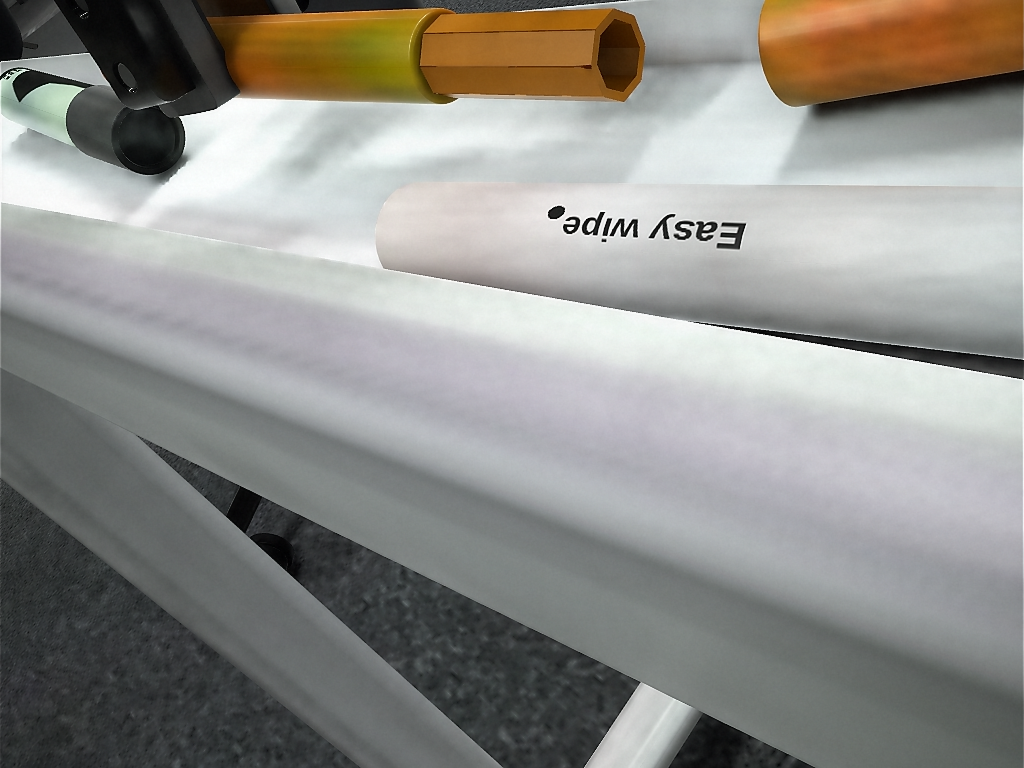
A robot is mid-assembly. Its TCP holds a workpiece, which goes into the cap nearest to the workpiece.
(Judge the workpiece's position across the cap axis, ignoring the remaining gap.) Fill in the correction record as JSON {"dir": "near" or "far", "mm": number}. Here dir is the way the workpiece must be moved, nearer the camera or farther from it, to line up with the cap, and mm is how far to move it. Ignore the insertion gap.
{"dir": "far", "mm": 2.1}

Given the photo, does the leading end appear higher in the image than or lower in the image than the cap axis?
Higher

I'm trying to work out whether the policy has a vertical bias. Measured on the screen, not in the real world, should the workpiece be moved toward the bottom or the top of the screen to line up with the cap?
Bottom

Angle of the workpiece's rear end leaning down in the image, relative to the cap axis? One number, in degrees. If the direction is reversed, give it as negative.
-9

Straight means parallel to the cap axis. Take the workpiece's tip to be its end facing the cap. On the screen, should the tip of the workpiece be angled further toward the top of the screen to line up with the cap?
Yes
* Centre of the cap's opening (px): (788, 46)
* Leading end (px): (618, 55)
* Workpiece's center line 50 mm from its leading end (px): (389, 57)
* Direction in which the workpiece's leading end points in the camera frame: [0.75, 0.17, -0.64]
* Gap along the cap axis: 27.1 mm
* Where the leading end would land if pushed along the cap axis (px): (777, 23)
